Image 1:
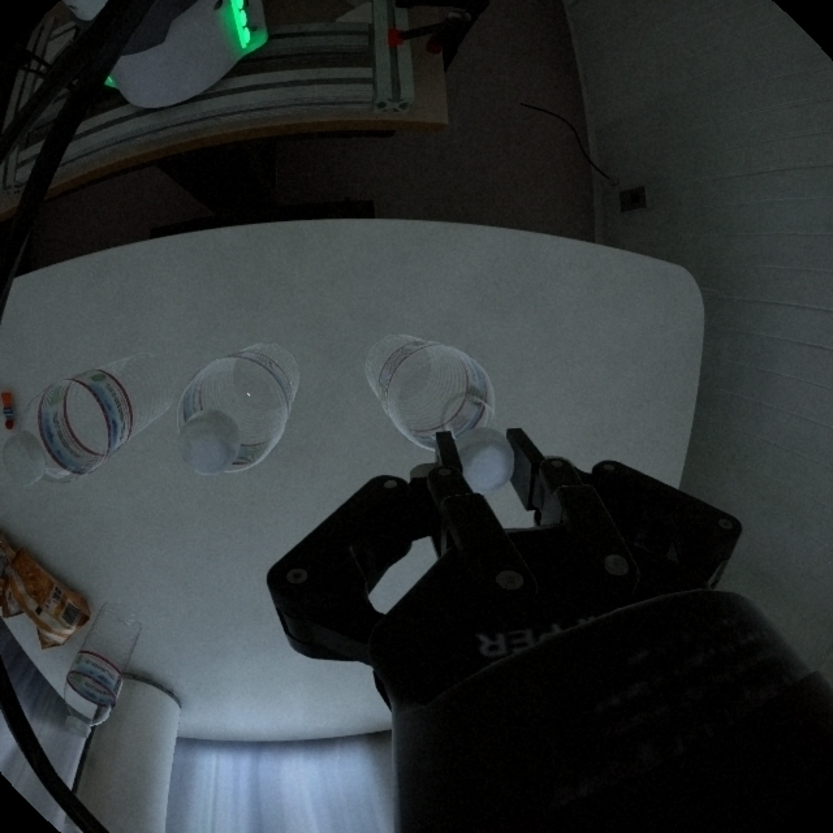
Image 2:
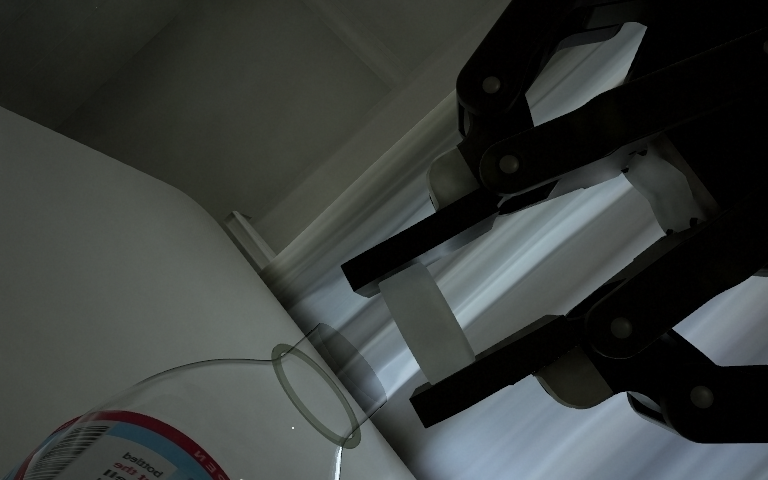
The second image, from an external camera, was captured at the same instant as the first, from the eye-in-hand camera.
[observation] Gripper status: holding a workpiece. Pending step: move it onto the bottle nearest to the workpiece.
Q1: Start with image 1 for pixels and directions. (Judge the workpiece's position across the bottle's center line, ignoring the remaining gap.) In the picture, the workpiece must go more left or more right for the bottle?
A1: More right

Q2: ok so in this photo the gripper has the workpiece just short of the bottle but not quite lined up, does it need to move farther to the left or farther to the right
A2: farther to the right

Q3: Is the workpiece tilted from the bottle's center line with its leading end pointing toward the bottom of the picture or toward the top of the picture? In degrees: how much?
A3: 4 degrees up

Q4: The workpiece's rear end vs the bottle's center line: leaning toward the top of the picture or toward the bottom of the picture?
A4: down

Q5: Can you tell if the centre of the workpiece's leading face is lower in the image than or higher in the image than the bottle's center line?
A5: lower

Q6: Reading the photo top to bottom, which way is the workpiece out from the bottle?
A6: Toward the bottom
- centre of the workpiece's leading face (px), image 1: x=480, y=455
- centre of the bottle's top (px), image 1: x=475, y=425
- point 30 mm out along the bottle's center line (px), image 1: x=504, y=446
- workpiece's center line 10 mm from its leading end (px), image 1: x=484, y=466
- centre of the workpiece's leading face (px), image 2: x=405, y=333
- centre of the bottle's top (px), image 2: x=352, y=361
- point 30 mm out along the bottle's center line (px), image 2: x=454, y=270
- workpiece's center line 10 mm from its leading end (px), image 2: x=442, y=313
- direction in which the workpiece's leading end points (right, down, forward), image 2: [-0.88, 0.48, 0.02]
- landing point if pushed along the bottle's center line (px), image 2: x=369, y=365
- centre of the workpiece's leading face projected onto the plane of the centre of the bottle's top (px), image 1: x=470, y=447
